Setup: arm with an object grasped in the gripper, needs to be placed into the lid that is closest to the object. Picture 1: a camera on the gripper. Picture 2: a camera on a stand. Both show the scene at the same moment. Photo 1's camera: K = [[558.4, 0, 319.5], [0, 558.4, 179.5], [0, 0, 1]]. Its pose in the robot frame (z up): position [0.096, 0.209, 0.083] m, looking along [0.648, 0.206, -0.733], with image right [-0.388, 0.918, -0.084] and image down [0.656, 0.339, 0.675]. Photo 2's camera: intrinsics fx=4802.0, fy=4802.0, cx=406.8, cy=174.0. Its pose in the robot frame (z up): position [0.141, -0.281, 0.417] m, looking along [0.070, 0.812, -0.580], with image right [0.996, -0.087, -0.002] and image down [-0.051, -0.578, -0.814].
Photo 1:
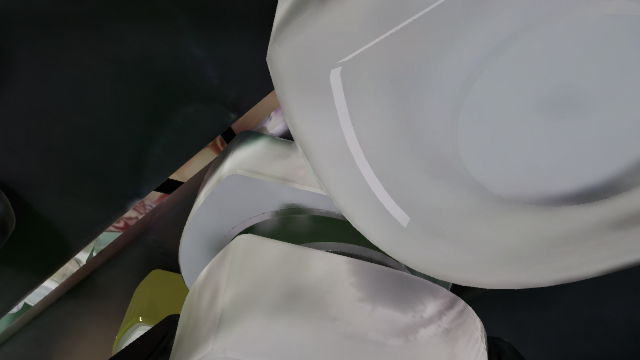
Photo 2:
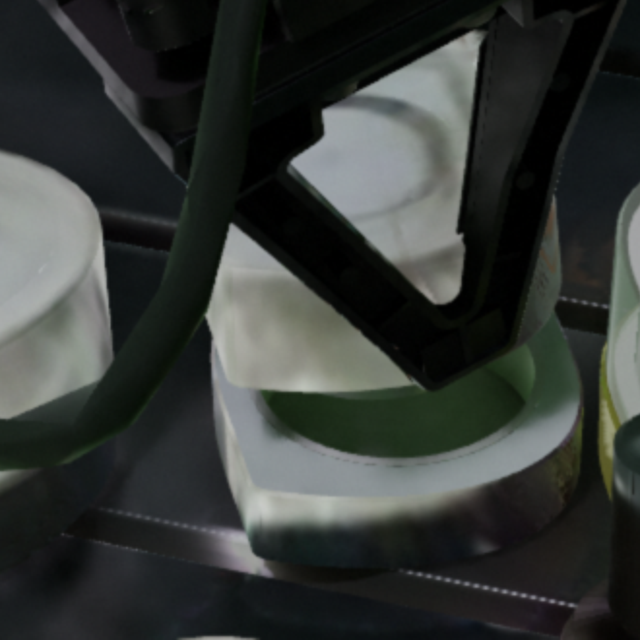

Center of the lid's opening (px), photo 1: (312, 280)
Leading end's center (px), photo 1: (332, 305)
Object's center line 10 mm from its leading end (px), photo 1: (329, 350)
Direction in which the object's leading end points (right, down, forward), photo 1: [0.08, -0.63, 0.77]
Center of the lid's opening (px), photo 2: (396, 369)
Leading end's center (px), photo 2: (378, 317)
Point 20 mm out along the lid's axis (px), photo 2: (395, 252)
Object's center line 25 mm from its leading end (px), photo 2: (368, 171)
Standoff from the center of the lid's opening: 6 mm
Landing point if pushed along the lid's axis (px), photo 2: (378, 353)
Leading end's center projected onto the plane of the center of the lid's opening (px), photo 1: (334, 280)
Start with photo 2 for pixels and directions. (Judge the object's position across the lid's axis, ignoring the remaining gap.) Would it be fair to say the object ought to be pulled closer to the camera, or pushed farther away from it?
pulled
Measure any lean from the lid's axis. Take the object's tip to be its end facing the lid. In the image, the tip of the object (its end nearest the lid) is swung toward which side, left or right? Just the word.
right
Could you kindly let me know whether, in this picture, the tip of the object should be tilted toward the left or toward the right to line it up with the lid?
The tip should be tilted toward the left.
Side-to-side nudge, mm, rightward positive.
2 mm
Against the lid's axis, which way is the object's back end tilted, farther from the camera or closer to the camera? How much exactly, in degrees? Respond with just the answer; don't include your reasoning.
Closer, 1°
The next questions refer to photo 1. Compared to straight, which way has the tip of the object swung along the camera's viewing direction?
Away from the camera
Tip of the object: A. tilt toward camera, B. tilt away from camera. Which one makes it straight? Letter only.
A
